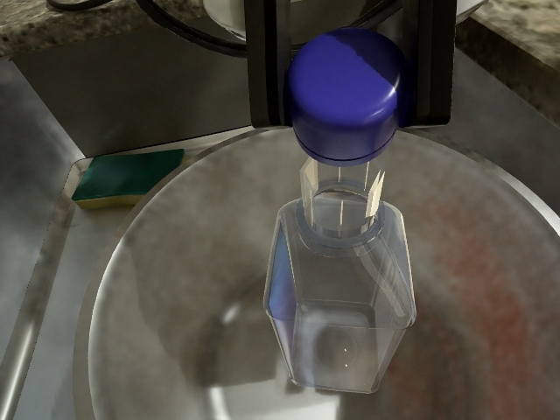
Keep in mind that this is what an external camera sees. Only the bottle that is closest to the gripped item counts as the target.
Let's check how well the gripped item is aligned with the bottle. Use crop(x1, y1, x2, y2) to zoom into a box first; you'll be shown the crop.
crop(180, 10, 430, 260)
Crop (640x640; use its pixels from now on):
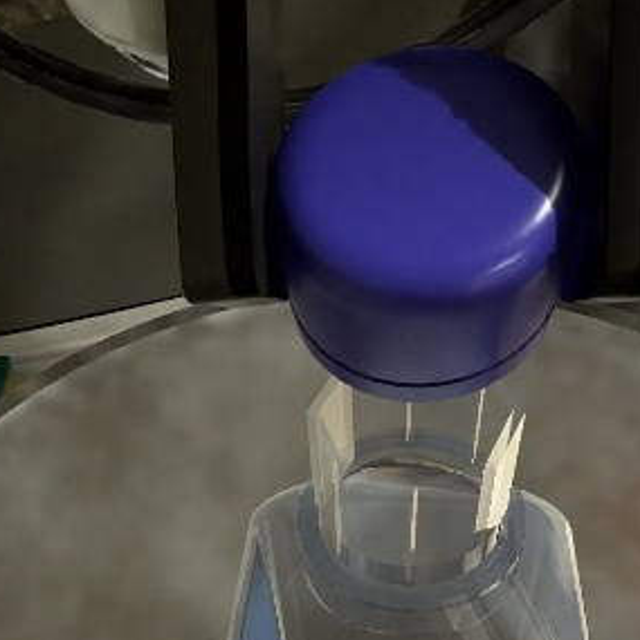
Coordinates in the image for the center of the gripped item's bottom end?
[420, 282]
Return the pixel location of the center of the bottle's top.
[413, 411]
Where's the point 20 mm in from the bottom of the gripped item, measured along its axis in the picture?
[423, 170]
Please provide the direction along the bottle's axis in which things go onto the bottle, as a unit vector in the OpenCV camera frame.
[0.11, 0.64, 0.76]
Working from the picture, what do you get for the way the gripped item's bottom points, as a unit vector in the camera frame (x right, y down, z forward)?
[0.17, 0.29, 0.94]
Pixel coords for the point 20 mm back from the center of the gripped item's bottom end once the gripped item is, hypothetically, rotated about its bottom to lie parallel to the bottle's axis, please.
[427, 117]
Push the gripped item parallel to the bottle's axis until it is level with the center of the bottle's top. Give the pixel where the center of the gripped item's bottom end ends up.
[417, 353]
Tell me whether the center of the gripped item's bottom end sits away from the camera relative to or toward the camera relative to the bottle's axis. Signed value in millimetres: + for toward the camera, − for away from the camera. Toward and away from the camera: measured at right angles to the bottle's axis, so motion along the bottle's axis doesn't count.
-11
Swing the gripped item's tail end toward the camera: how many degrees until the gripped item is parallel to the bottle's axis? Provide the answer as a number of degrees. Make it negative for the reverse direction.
-23
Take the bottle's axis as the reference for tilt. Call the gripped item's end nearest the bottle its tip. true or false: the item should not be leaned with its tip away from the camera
true
